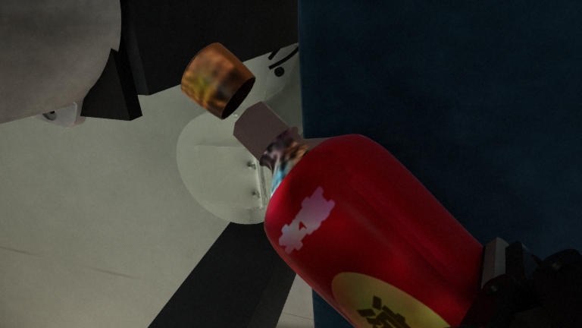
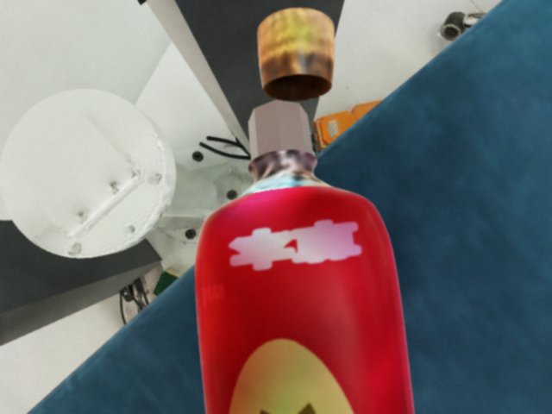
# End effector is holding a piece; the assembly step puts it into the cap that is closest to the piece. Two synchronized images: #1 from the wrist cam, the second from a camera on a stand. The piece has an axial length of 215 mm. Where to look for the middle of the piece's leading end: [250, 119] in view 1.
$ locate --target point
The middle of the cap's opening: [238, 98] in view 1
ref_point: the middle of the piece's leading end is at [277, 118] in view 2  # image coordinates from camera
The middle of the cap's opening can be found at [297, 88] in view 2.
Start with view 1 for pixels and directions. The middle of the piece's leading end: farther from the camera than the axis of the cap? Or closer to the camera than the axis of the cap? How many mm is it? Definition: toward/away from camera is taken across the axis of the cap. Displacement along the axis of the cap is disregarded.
farther, 9 mm

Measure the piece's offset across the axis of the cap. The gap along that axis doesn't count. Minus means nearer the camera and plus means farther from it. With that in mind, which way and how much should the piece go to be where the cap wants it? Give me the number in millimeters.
-9 mm

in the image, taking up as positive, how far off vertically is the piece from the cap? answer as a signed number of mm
-5 mm

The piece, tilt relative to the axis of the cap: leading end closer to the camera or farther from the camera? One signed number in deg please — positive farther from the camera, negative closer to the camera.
+17

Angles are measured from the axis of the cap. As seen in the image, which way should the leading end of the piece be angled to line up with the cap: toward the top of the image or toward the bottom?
bottom

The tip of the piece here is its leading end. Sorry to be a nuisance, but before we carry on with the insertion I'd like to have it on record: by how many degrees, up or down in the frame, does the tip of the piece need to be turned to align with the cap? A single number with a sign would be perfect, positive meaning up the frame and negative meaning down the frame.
-4°
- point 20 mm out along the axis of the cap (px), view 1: [269, 123]
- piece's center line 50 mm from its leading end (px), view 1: [316, 184]
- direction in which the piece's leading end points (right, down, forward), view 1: [-0.69, -0.68, 0.24]
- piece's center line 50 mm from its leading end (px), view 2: [289, 233]
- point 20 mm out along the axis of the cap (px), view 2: [298, 138]
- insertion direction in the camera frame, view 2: [-0.03, -1.00, 0.03]
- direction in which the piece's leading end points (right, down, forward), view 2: [-0.09, -0.94, 0.33]
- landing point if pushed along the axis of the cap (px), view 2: [277, 94]
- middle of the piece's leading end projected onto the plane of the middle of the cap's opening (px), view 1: [235, 107]

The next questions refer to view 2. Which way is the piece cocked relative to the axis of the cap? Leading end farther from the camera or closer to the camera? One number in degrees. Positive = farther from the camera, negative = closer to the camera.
+17

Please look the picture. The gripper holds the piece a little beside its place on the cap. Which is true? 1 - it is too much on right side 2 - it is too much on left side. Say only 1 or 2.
2

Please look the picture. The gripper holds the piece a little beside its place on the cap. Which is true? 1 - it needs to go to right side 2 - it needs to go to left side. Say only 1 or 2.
1
